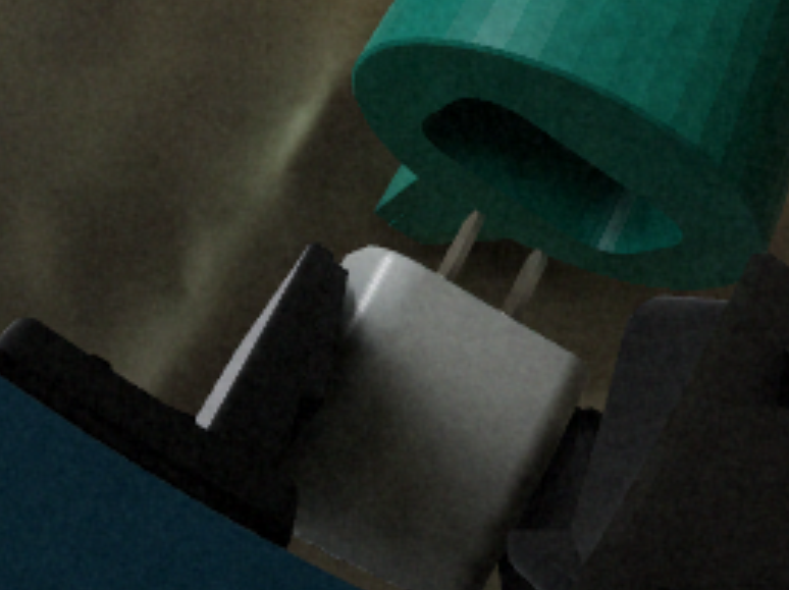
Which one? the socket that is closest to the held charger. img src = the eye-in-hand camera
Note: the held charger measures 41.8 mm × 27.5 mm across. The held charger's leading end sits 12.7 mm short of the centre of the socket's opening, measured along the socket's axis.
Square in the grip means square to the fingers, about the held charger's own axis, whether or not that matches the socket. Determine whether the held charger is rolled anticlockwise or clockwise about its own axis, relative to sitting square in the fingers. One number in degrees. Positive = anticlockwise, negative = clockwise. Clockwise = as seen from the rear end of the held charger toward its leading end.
-1.2

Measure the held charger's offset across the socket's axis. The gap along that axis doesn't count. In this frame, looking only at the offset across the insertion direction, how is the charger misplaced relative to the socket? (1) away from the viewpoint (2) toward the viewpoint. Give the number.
2

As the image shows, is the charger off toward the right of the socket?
No

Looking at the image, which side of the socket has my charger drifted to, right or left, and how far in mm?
Left, 2.2 mm
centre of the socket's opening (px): [549, 183]
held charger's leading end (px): [510, 231]
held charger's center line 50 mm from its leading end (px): [365, 503]
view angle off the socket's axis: 68.8 deg
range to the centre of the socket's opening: 16.6 cm
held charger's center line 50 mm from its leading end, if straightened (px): [364, 503]
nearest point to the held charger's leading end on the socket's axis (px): [518, 245]
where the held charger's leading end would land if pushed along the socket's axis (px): [542, 168]
